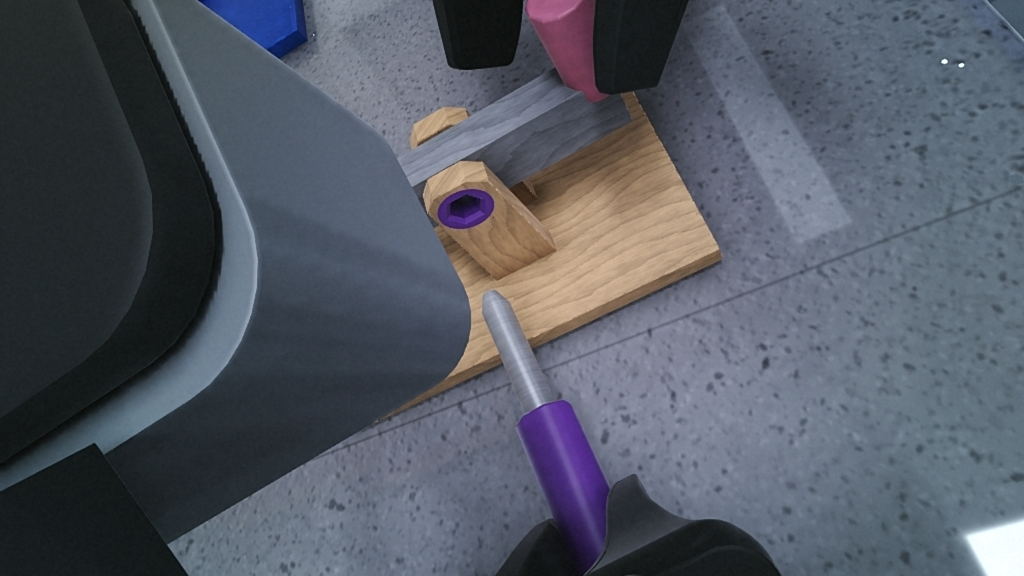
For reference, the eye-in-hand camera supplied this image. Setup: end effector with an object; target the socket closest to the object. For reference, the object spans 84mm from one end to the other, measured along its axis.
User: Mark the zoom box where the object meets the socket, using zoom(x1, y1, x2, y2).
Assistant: zoom(310, 180, 580, 450)
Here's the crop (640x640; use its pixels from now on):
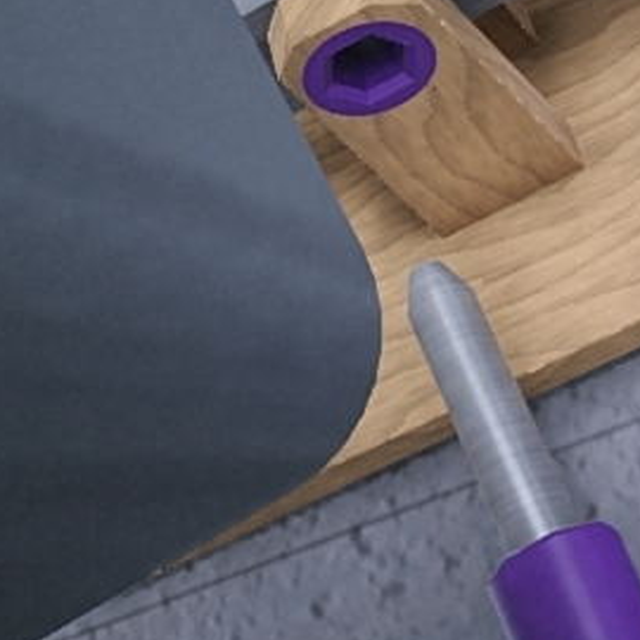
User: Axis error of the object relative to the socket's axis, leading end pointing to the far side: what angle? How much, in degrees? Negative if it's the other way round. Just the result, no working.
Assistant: -5
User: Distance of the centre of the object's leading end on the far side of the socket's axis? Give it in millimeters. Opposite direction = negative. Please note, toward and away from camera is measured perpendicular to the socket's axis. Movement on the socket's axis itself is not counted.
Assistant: 0.1
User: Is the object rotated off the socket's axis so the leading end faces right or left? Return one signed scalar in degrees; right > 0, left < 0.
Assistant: -7
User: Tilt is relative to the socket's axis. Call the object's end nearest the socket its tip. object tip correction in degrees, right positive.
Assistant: 7
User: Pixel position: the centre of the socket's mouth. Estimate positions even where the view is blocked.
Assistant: (370, 68)
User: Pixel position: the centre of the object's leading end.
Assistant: (425, 269)
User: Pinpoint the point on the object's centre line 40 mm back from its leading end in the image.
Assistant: (567, 587)
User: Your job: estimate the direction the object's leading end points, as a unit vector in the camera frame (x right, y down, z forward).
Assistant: [-0.38, -0.81, 0.46]
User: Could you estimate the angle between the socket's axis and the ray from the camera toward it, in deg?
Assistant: 49°
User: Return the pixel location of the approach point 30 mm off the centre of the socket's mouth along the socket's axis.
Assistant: (426, 263)
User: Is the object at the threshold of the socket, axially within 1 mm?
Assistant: no
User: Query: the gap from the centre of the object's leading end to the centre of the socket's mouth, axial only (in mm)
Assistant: 30.6 mm
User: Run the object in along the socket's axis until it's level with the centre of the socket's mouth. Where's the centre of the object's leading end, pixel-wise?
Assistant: (367, 70)
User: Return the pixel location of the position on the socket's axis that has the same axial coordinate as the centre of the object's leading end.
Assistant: (427, 267)
